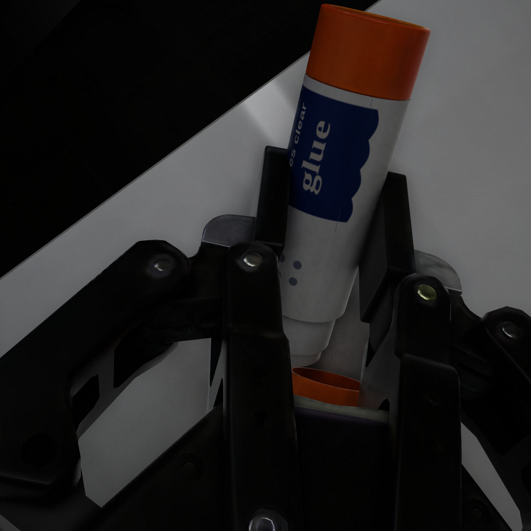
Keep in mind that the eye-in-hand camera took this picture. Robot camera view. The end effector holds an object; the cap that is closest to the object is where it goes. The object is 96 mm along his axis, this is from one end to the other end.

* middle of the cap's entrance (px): (330, 378)
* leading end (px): (286, 345)
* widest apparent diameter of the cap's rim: 80 px
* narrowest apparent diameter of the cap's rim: 12 px
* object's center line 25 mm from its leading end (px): (306, 274)
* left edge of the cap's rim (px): (291, 369)
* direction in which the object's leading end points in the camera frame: [-0.21, 0.88, 0.43]
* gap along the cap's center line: 7 mm
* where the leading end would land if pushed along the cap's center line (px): (281, 367)
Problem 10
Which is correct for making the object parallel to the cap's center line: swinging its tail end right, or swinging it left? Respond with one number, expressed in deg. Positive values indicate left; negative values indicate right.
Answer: 2.9
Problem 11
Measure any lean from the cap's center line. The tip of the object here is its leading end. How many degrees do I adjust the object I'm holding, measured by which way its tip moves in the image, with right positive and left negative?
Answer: 2.9°
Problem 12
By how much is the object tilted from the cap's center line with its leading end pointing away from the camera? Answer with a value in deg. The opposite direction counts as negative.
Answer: 25.1
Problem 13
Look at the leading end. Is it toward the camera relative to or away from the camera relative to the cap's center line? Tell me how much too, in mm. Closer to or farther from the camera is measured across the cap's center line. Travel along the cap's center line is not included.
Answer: 2 mm toward
